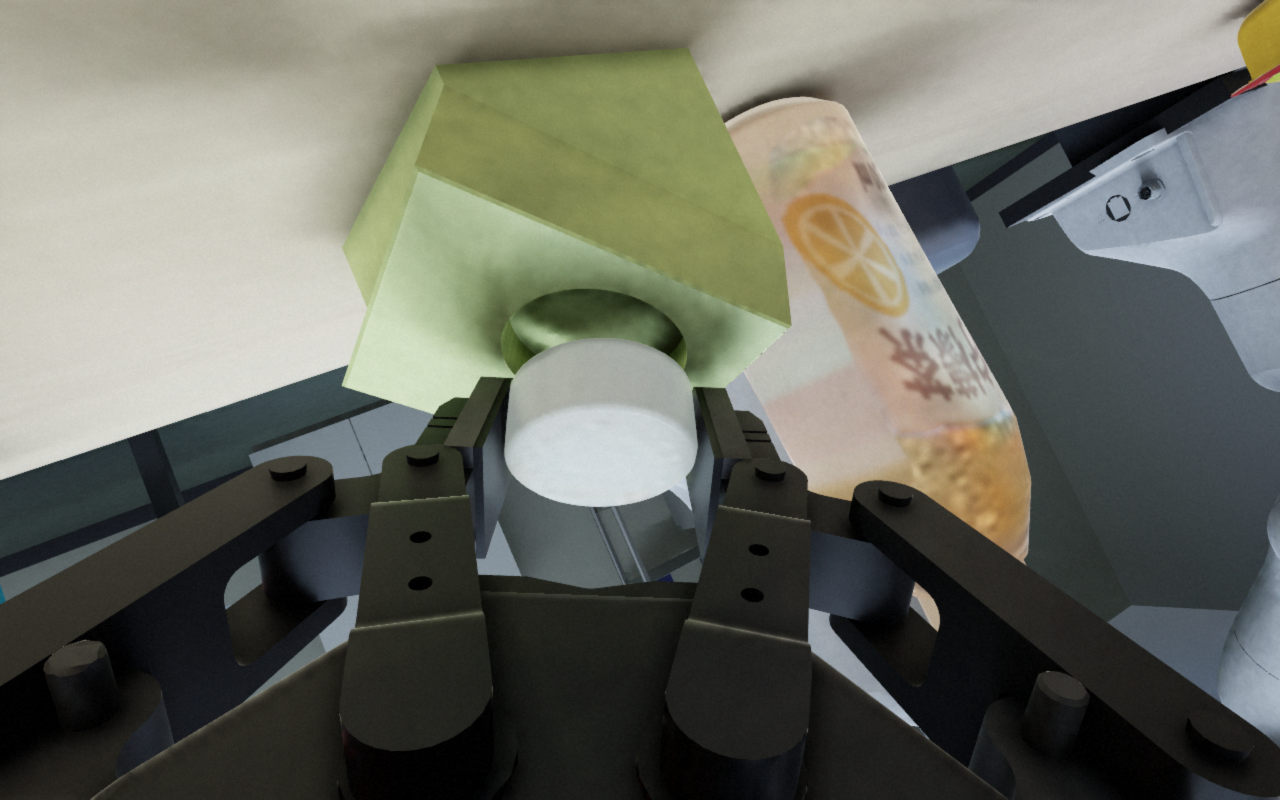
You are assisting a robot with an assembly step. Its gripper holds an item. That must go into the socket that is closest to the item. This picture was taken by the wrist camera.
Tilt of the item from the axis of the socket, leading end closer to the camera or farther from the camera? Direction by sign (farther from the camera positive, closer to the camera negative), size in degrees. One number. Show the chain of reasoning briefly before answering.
If it were straight, the item would be seen about 54° from end-on
It's seen about 53° from end-on
Its back end leans 54 - 53 = 1° closer to the camera, so its leading end points farther from the camera
Answer: +1
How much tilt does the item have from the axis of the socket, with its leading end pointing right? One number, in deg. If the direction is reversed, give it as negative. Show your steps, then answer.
Leading end at (600, 396)
10 mm back along its center line: (601, 435)
If it were straight, that would be at (597, 435)
The difference has a component of 4.0 px right
At about 4.86 px/mm, that's 4.0 / 4.86 = 0.8 mm
Its back end leans asin(0.8 / 10) = 5° that way, so its leading end points left
Answer: -5
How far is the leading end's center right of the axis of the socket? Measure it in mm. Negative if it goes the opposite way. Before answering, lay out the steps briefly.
Leading end at (600, 396), socket at (594, 354)
Gap along the axis ≈ 8.3 mm
Pushed straight in, it lands at (603, 365)
Its miss has a component of 10.7 px right
Scale that way ≈ 4.58 px/mm
Offset = 10.7 / 4.58 = 2.3 mm
Answer: +2.3
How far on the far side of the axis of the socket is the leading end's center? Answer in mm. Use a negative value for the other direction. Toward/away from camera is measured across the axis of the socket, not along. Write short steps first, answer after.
Leading end at (600, 396), socket at (594, 354)
Gap along the axis ≈ 8.3 mm
Pushed straight in, it lands at (603, 365)
Its miss has a component of 10.0 px farther from the camera
Scale that way ≈ 2.88 px/mm
Offset = 10.0 / 2.88 = 3.5 mm
Answer: +3.5
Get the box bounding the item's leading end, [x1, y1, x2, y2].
[509, 335, 690, 445]
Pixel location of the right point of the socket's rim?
(686, 364)
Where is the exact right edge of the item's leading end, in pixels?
(690, 398)
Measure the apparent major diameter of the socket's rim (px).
186
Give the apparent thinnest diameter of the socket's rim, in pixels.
118
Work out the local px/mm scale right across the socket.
4.6
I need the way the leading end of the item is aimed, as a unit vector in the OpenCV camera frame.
[-0.04, -0.80, 0.59]
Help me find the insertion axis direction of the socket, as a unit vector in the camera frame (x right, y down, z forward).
[0.04, -0.81, 0.59]
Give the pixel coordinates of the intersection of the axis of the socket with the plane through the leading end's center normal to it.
(590, 385)
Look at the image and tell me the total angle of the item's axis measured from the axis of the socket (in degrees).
5
